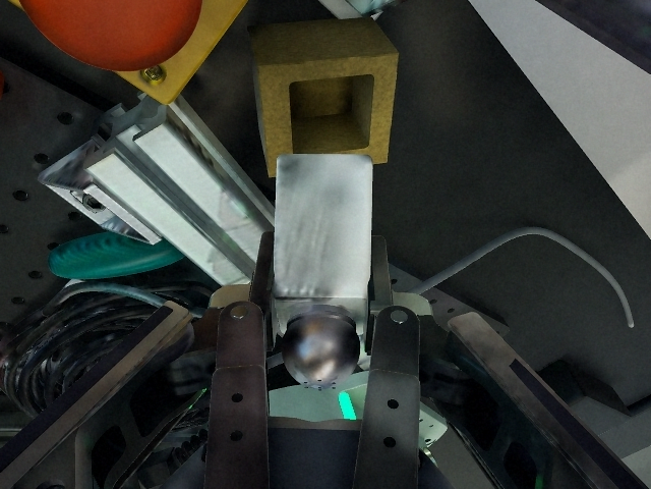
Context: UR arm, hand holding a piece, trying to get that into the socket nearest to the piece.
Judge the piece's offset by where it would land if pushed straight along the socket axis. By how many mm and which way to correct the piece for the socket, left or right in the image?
12 mm right
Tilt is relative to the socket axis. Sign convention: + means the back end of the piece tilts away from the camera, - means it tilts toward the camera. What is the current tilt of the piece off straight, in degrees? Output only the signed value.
+7
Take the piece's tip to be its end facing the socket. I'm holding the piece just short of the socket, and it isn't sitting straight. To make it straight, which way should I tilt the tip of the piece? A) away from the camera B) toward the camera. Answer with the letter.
A
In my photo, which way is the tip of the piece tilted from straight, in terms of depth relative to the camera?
Toward the camera
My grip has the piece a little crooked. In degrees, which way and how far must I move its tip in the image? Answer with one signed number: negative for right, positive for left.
16°
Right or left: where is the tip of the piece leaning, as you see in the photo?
right
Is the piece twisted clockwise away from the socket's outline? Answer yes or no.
No
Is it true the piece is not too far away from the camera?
No
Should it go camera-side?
Yes.
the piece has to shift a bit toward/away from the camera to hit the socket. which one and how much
toward, 6 mm
